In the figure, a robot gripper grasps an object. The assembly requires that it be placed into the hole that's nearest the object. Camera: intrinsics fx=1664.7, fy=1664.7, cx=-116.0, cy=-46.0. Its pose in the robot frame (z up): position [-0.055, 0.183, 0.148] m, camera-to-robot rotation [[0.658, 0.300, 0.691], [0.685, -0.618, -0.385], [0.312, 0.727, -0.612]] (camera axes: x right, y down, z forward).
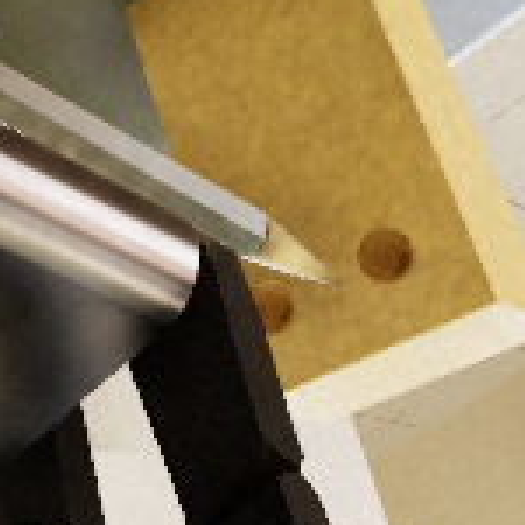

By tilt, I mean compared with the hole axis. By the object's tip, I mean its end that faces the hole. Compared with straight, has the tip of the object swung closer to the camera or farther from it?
closer
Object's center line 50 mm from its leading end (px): [51, 123]
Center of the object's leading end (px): [339, 284]
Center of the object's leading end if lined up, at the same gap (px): [369, 248]

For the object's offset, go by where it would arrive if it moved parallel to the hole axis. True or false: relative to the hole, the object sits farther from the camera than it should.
True

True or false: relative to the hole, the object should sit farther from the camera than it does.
False
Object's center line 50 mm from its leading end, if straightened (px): [135, 213]

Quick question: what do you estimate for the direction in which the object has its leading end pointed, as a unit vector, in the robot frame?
[0.91, 0.14, 0.39]

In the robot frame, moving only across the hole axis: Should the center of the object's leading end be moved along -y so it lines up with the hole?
No
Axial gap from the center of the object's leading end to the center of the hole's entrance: 4.6 mm

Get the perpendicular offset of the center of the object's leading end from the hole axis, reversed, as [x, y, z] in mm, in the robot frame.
[0.0, 6.2, -1.8]

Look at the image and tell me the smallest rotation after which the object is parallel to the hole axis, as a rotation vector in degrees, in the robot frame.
[0, 23, -8]

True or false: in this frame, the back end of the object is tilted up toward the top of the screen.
True
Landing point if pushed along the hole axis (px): [355, 290]

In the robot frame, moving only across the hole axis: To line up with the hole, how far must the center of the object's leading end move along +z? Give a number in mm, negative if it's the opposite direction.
-1.8
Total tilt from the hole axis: 25°
